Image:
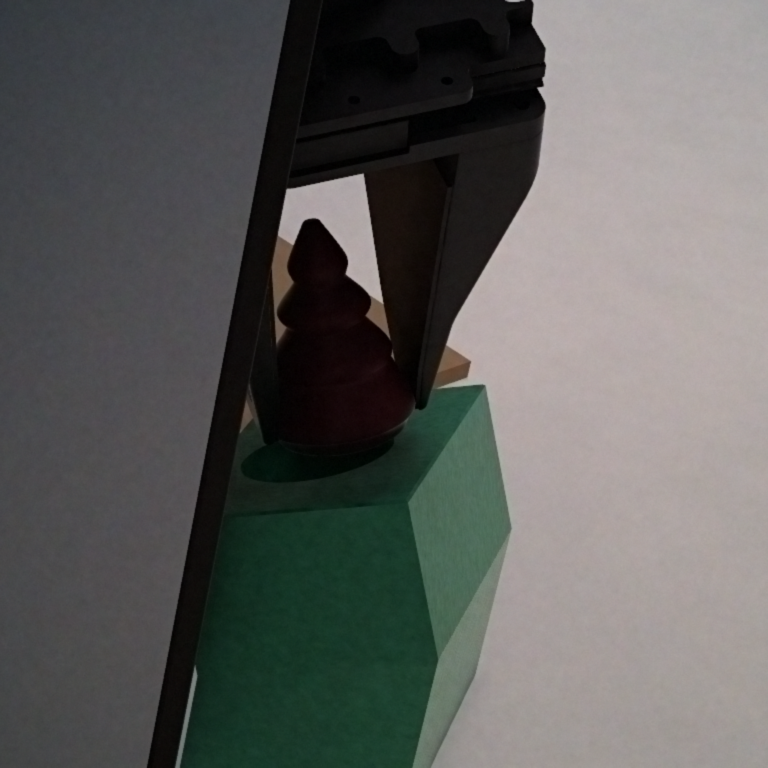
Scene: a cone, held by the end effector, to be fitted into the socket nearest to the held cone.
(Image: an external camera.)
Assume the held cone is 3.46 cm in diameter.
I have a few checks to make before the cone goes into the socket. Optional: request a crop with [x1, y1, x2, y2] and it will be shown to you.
[170, 160, 610, 600]
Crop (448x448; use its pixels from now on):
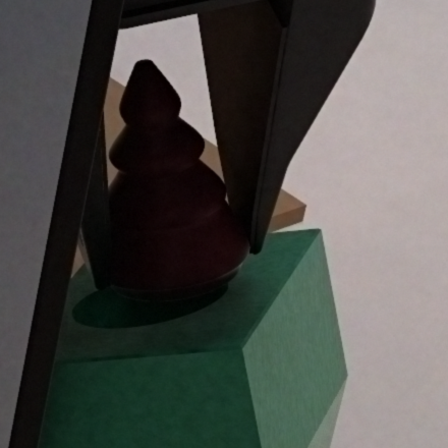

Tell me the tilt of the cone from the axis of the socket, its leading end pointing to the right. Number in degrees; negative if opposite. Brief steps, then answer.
Leading end at (176, 279)
50 mm back along its center line: (144, 67)
If it were straight, that would be at (133, 65)
The difference has a component of 10.3 px to the right
At about 4.61 px/mm, that's 10.3 / 4.61 = 2.2 mm
Its back end leans asin(2.2 / 50) = 3° that way, so its leading end points to the left
So: -3

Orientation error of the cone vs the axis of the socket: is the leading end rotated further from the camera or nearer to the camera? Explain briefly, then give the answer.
Leading end at (176, 279)
50 mm back along its center line: (144, 67)
If it were straight, that would be at (133, 65)
The difference has a component of 3.9 px nearer to the camera
At about 1.09 px/mm, that's 3.9 / 1.09 = 3.6 mm
Its back end leans asin(3.6 / 50) = 4° that way, so its leading end points further from the camera
So: Further

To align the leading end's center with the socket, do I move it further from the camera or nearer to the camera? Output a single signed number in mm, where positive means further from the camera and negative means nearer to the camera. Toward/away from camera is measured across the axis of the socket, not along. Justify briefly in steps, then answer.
Leading end at (176, 279), socket at (150, 298)
Gap along the axis ≈ 4.0 mm
Pushed straight in, it lands at (179, 296)
Its miss has a component of 3.5 px nearer to the camera
Scale that way ≈ 1.39 px/mm
Offset = 3.5 / 1.39 = 2.5 mm
So: 2.5

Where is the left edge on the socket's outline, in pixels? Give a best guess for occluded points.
(71, 314)

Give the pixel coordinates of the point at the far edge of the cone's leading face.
(171, 256)

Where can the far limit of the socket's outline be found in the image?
(145, 275)

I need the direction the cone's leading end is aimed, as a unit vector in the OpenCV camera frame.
[0.13, 0.92, 0.36]

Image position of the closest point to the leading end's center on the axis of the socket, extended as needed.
(146, 282)
